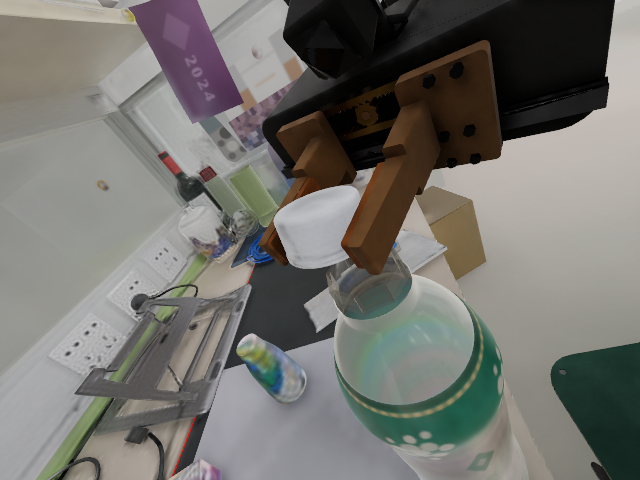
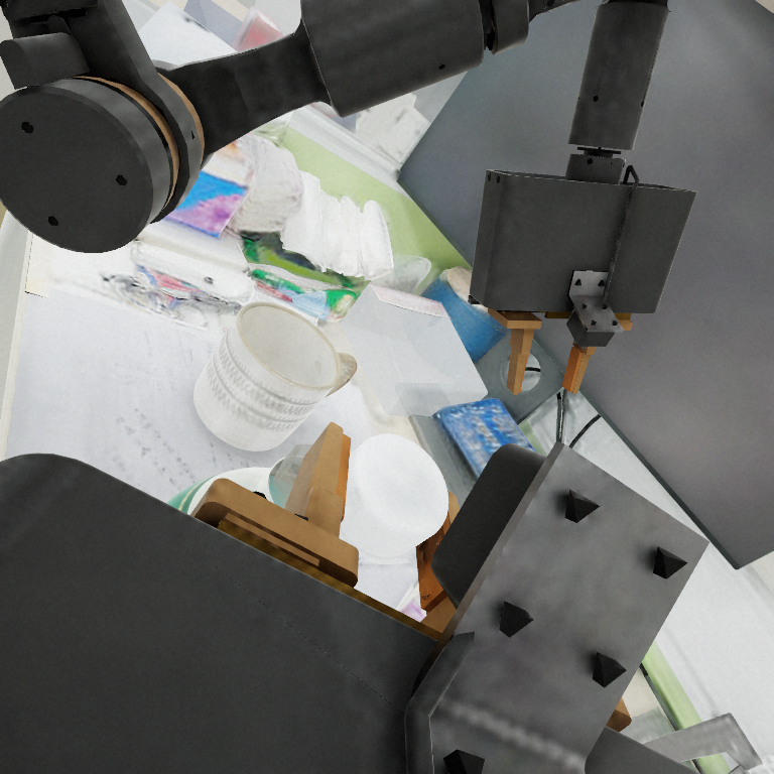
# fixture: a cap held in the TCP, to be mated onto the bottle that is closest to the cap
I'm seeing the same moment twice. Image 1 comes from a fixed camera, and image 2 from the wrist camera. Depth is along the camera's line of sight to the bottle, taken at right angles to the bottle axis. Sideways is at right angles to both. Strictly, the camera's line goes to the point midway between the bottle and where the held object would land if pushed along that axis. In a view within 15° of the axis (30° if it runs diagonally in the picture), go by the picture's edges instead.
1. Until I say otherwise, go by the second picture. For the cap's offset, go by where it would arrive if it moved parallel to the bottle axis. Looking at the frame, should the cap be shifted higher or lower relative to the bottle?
Higher

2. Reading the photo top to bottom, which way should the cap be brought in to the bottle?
Toward the top

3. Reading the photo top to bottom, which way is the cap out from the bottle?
Toward the bottom

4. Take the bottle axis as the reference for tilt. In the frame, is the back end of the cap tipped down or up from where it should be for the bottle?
down

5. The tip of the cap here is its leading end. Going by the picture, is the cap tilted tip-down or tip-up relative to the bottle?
tip-up

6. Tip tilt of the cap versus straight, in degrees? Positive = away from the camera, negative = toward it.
+11.4°
